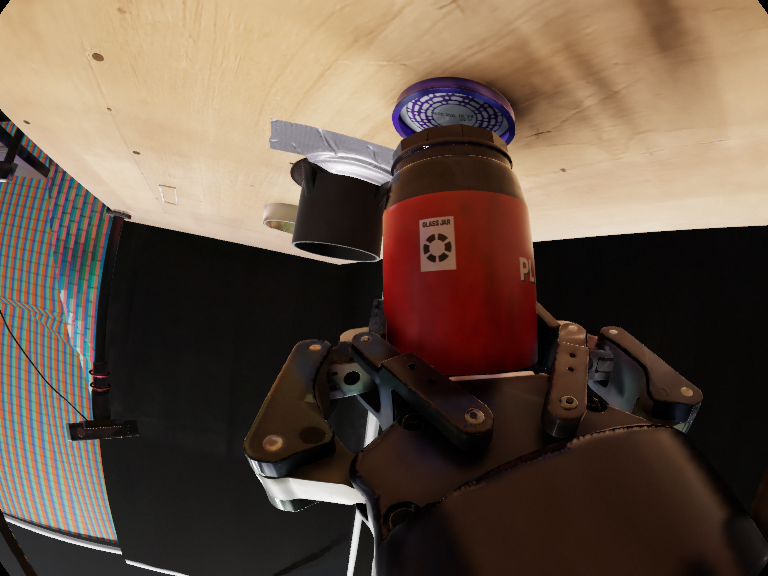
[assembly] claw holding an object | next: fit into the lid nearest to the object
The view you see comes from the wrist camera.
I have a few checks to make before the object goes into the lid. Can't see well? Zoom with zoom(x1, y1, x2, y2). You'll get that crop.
zoom(230, 20, 630, 420)
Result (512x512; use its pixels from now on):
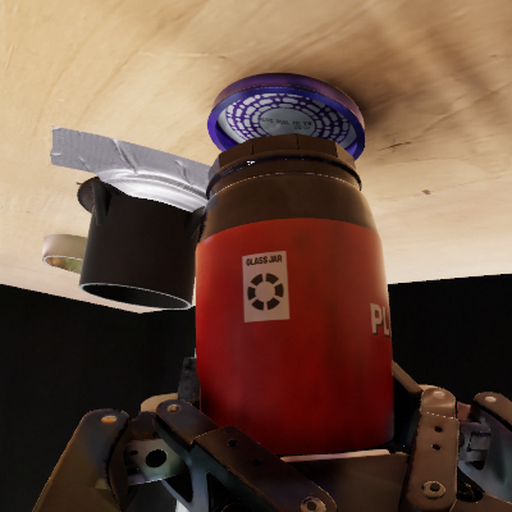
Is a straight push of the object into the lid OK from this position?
Not yet. Tilt the object's tail end 10 degrees left, pivoting on its leading end. Shift the object 0.8 mm towards the camera. Then push it straight in.
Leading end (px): (281, 171)
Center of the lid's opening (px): (285, 137)
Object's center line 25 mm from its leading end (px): (286, 227)
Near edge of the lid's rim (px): (289, 93)
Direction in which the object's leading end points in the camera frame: [-0.02, -1.00, 0.09]
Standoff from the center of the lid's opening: 16.3 mm
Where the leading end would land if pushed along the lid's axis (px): (284, 138)
